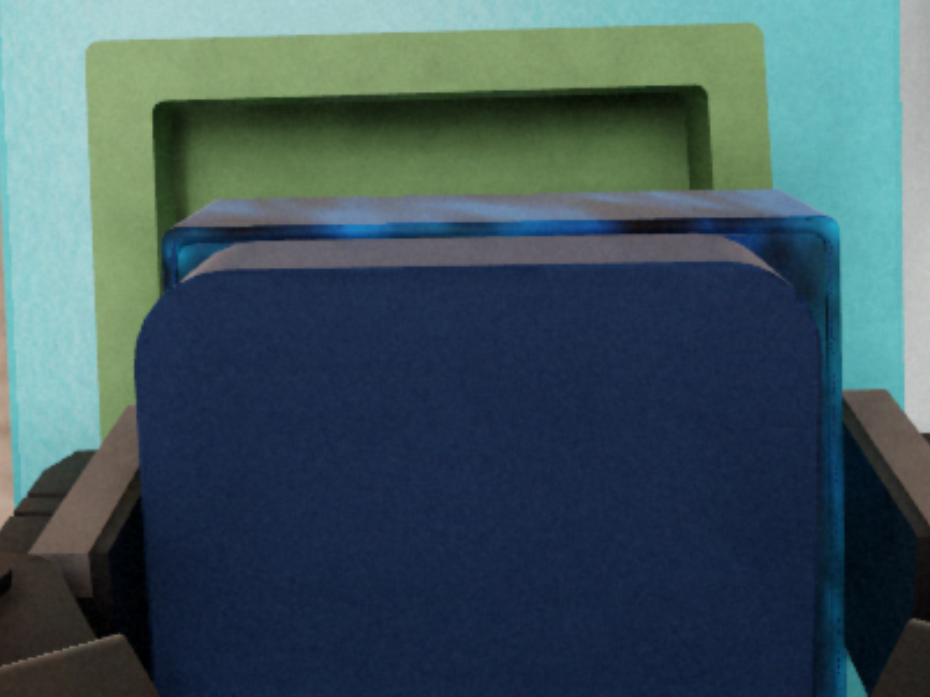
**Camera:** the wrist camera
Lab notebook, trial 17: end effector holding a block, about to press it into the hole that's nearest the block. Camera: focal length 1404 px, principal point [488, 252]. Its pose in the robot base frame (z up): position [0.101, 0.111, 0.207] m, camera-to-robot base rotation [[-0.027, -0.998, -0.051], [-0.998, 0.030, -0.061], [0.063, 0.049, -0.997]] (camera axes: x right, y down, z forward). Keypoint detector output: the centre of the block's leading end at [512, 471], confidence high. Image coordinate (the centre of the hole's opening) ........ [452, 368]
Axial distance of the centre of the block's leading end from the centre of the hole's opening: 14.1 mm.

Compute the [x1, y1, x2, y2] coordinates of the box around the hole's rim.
[151, 84, 736, 652]

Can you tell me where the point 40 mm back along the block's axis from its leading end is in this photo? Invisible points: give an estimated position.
[520, 614]

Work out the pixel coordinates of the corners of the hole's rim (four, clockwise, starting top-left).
[151, 97], [726, 84], [736, 625], [173, 652]

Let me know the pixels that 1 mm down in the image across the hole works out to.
8.0

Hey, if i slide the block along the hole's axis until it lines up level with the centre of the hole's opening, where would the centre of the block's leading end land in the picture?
[503, 448]

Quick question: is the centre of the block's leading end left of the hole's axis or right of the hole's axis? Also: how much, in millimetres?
right, 6 mm

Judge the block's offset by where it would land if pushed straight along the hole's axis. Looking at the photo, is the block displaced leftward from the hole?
No

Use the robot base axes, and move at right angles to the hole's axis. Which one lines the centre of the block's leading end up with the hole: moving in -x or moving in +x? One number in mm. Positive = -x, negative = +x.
-10

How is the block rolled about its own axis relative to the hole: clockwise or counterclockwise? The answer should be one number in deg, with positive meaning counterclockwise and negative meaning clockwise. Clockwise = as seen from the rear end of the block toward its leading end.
-1

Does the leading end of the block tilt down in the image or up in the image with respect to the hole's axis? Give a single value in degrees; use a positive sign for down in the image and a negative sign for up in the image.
-6

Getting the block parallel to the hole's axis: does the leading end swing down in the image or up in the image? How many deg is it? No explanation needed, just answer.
down, 6°

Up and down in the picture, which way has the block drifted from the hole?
Down

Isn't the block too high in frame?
No

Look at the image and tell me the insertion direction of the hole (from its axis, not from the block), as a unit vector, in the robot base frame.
[0.00, 0.00, -1.00]

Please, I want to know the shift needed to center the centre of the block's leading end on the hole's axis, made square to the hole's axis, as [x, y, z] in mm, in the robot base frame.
[10.4, 6.1, 0.0]

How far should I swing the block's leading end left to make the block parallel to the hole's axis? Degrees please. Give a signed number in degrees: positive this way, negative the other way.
4

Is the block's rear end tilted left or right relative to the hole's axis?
left
